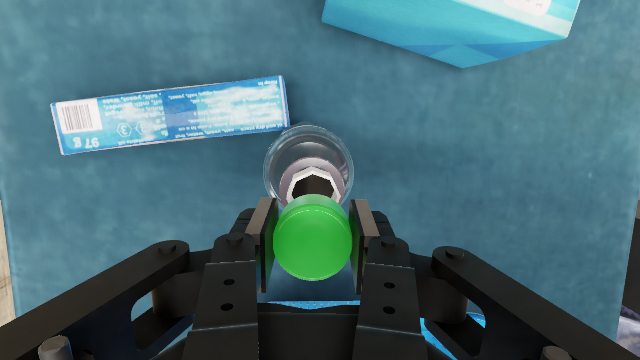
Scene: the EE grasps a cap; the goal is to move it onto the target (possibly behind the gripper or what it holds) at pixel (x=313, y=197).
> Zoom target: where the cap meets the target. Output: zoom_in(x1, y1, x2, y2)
zoom_in(240, 140, 390, 290)
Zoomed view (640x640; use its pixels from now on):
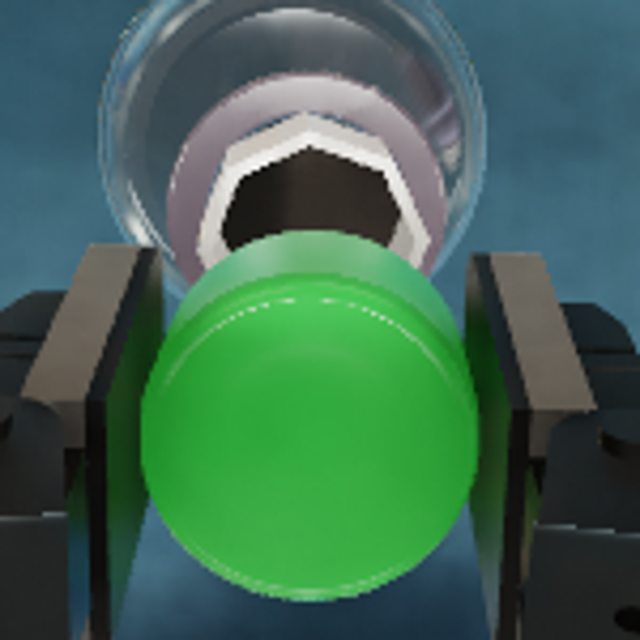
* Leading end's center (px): (313, 380)
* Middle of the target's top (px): (314, 245)
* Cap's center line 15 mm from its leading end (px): (310, 430)
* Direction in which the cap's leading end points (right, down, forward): [0.01, -0.18, 0.98]
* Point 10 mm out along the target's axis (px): (318, 266)
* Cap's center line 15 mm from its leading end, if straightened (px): (320, 428)
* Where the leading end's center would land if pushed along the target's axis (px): (307, 334)
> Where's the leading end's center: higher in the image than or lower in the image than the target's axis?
Lower
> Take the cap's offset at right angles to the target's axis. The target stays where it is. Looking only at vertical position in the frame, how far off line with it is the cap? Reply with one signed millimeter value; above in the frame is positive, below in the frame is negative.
-10.0 mm
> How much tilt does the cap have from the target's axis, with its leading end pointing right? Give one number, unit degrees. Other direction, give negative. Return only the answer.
4
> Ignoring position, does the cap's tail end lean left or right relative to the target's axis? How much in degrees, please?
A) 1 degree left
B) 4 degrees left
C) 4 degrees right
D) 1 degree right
B
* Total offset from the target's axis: 10.0 mm
